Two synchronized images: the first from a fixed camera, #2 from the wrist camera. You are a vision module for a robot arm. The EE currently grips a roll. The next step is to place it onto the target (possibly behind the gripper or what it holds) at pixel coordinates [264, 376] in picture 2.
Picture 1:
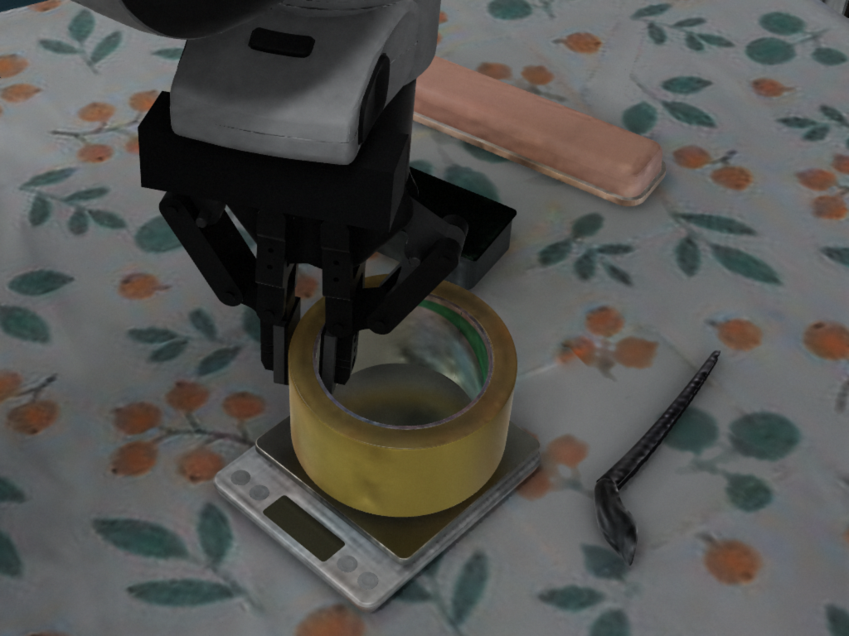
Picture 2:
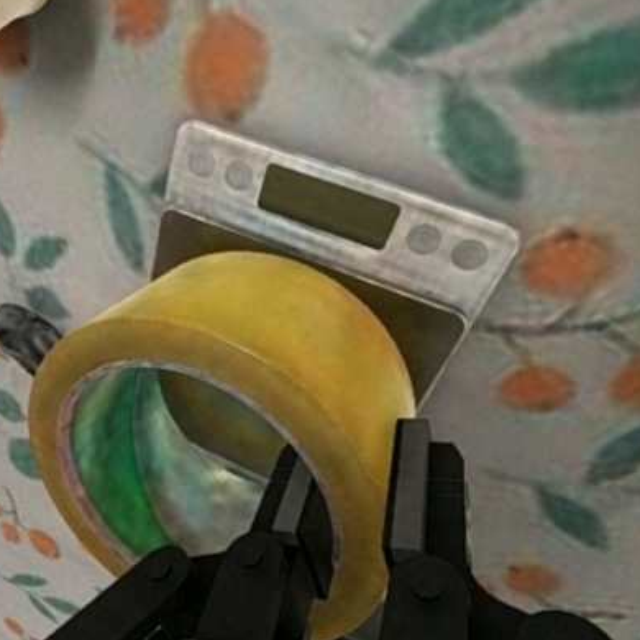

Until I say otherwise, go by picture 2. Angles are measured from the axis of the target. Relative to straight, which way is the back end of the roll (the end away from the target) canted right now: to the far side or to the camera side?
Camera side

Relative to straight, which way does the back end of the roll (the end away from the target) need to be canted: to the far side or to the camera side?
Far side

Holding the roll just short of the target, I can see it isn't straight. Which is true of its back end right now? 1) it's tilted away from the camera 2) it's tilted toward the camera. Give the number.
2

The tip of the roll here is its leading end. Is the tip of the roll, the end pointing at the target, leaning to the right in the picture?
Yes

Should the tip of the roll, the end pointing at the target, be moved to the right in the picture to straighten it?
No

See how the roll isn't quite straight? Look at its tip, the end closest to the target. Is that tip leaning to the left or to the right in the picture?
Right
